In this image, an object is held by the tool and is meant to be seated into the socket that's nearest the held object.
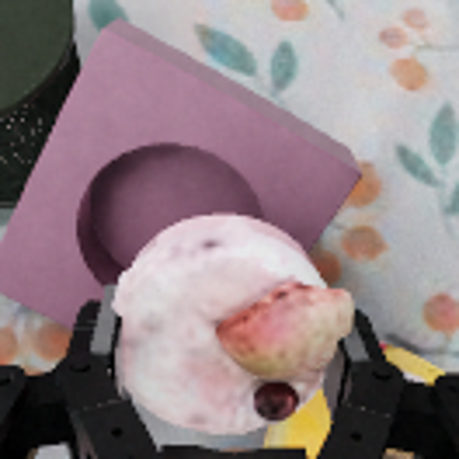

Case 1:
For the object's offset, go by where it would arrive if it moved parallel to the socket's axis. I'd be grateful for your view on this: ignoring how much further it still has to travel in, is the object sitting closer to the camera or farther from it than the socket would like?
farther
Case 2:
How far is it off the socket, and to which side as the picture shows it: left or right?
20.5 mm to the right
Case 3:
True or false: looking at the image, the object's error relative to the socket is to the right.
True
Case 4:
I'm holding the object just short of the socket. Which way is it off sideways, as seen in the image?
Right.
